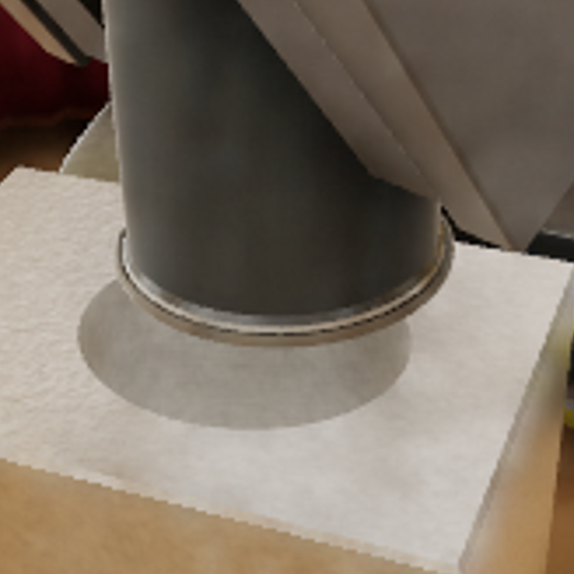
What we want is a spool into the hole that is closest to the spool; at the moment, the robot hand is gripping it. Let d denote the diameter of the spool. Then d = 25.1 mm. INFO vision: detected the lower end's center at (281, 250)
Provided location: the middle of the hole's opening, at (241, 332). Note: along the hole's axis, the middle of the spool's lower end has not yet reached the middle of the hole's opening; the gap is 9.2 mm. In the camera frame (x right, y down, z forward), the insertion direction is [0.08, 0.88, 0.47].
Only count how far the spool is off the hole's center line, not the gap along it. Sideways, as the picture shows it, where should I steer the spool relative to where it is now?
Further left
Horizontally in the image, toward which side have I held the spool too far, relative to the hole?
The right.
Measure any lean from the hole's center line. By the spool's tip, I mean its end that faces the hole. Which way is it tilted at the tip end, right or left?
right
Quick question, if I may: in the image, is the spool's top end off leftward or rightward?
It is off 3° leftward.
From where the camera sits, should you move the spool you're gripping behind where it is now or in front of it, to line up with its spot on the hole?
Behind
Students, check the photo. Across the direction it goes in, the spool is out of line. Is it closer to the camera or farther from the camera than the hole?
Closer
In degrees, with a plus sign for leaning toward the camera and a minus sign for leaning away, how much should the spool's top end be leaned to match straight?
-3°
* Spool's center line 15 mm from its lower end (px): (272, 75)
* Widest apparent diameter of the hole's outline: 334 px
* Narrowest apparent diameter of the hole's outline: 180 px
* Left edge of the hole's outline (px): (77, 326)
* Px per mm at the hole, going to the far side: 6.8
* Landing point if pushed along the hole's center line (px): (278, 351)
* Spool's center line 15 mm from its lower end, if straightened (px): (285, 70)
